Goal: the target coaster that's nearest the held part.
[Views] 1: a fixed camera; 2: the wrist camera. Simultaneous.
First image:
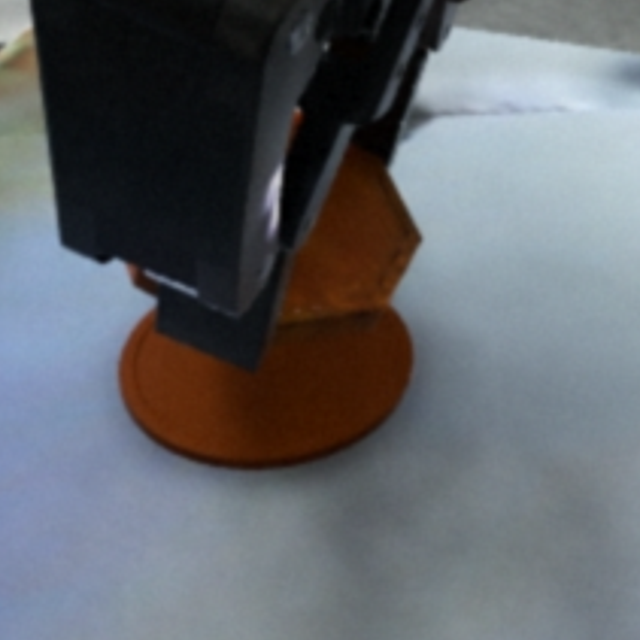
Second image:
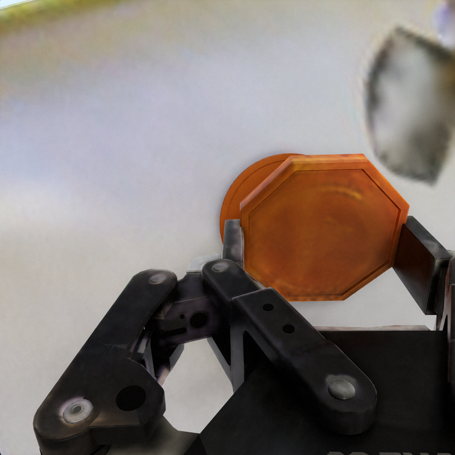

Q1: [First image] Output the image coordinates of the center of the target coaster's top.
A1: (274, 351)
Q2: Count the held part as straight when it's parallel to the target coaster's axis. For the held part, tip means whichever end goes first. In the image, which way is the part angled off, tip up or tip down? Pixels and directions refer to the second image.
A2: Tip up
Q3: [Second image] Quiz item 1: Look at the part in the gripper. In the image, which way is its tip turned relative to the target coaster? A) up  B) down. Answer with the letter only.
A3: A
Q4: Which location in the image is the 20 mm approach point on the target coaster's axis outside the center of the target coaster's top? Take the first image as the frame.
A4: (274, 285)
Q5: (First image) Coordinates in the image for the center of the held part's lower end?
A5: (267, 224)
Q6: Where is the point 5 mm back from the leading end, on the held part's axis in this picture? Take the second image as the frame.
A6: (320, 235)
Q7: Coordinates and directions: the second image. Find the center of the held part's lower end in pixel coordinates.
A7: (317, 229)
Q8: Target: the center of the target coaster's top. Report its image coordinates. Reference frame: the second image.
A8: (288, 223)
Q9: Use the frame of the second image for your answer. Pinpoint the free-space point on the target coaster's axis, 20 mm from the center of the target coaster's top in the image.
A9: (298, 232)
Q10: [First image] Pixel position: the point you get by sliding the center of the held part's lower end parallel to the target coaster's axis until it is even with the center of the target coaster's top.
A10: (267, 335)
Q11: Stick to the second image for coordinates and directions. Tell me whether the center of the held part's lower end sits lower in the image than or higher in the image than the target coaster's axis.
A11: higher
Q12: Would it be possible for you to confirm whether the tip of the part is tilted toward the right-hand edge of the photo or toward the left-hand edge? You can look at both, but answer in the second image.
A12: It is tilted toward the right-hand edge.
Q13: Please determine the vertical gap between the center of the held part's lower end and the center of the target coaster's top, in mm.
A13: 33 mm
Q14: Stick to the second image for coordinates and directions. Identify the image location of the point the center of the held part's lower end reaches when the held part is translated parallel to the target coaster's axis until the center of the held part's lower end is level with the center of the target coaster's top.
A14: (298, 214)
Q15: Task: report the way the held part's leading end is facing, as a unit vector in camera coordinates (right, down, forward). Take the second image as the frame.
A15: [0.02, -0.51, 0.86]
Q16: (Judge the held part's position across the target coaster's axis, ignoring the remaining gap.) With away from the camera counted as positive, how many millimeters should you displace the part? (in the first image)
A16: -6 mm
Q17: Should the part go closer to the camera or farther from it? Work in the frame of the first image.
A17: Closer
